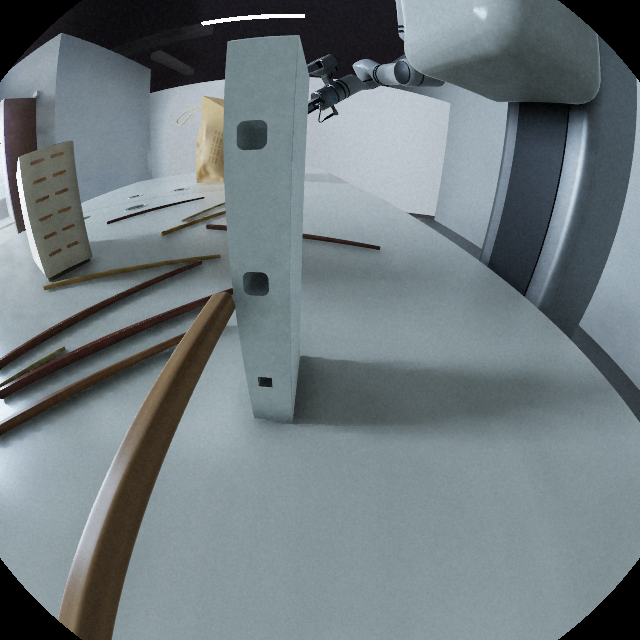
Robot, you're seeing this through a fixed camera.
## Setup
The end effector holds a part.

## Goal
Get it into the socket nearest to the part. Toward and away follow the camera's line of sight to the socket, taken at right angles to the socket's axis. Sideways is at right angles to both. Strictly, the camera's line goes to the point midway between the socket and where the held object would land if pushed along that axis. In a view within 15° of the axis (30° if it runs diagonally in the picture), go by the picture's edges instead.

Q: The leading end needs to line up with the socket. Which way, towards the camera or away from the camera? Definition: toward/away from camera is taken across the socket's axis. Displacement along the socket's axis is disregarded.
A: Towards
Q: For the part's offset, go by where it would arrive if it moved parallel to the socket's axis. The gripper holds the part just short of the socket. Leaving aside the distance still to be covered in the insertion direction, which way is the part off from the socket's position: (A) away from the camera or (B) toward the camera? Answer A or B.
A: A
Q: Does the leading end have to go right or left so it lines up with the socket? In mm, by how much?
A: Right, 5.9 mm
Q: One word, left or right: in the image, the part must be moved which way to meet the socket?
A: right
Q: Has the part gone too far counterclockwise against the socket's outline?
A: Yes
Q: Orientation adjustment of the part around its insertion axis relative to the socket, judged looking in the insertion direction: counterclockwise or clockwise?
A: clockwise
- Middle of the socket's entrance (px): (255, 284)
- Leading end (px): (224, 301)
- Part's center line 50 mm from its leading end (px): (145, 446)
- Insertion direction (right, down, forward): [0.02, -0.57, 0.82]
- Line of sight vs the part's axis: 36°
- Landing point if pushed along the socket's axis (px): (228, 294)
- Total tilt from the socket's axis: 1°
